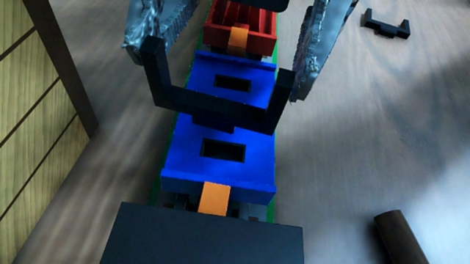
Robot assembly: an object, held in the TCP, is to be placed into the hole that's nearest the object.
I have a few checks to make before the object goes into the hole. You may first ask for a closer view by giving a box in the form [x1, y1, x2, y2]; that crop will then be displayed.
[130, 0, 330, 200]
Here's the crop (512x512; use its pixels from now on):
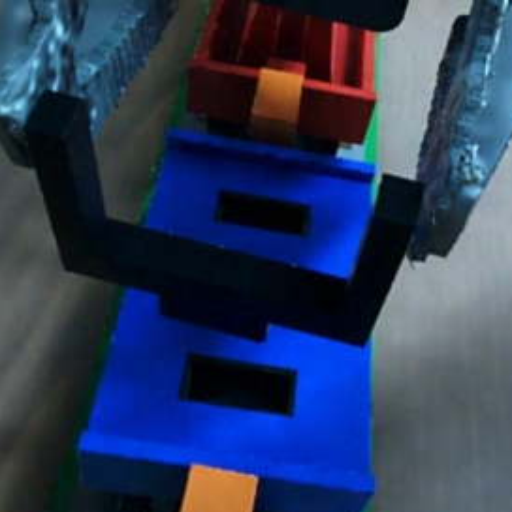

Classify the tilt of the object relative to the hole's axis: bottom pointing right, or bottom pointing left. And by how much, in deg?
Right, 2°

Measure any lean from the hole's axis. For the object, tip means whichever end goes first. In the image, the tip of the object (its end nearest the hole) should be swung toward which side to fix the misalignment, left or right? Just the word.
left

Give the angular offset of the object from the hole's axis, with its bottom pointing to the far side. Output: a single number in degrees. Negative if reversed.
8

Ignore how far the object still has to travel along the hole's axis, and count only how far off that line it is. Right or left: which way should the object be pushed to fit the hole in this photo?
It should be pushed to the right.

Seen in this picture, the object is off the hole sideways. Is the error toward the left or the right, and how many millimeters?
Toward the left, 6.4 mm

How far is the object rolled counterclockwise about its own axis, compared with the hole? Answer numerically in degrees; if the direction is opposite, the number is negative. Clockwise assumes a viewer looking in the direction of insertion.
-8

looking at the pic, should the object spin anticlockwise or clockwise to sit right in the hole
anticlockwise

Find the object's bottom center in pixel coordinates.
[217, 317]

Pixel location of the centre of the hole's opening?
[239, 384]

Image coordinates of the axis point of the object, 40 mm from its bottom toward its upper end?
[224, 170]

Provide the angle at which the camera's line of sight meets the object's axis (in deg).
31°

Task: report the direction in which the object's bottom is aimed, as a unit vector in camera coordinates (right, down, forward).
[-0.09, 0.48, 0.87]

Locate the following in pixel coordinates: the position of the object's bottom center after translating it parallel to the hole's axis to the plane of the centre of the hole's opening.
[209, 374]

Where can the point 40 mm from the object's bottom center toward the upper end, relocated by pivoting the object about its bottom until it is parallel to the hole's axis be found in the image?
[242, 145]
